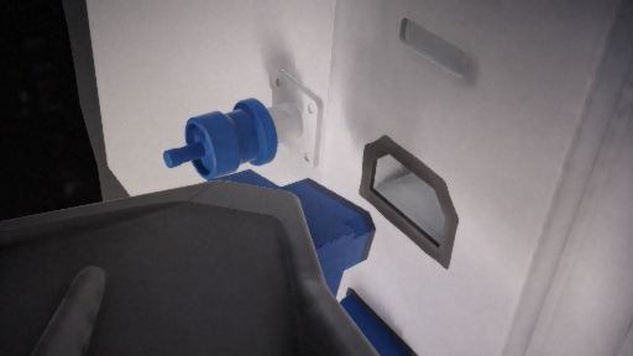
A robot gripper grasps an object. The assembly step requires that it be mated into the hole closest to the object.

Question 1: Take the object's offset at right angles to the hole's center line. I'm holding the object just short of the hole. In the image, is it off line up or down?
up
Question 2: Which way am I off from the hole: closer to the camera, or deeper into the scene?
Deeper into the scene.
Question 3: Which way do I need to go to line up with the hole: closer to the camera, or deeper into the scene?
Closer to the camera.
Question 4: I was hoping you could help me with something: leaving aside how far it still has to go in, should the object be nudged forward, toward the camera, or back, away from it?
forward
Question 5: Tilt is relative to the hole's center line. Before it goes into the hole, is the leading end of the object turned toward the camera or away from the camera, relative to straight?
away
